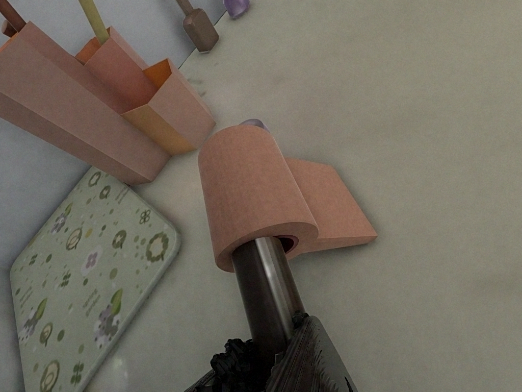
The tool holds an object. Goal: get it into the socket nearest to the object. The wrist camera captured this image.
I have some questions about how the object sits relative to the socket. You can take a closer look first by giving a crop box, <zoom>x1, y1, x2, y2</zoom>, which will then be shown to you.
<zoom>150, 200, 330, 380</zoom>
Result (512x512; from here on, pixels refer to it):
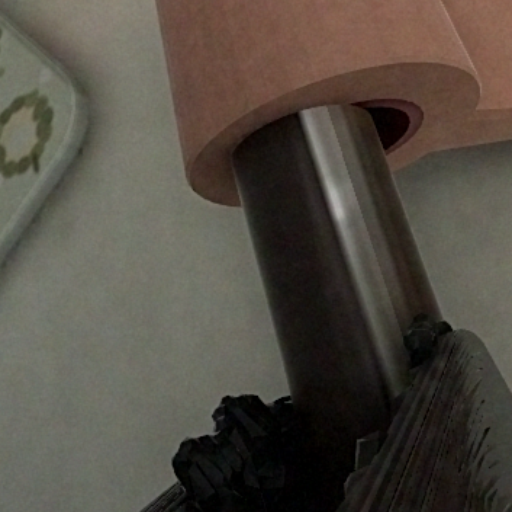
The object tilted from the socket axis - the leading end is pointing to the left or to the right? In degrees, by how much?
1° left
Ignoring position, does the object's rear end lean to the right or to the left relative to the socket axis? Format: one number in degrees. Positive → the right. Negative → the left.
1
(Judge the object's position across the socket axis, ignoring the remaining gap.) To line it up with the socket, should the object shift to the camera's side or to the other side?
the other side
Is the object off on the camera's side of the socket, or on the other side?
the camera's side
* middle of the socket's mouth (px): (339, 144)
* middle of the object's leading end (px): (302, 143)
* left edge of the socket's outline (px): (268, 168)
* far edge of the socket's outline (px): (345, 168)
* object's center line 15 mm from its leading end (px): (342, 272)
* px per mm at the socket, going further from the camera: 2.9
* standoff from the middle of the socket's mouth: 0.3 mm
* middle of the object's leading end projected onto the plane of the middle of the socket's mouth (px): (302, 140)
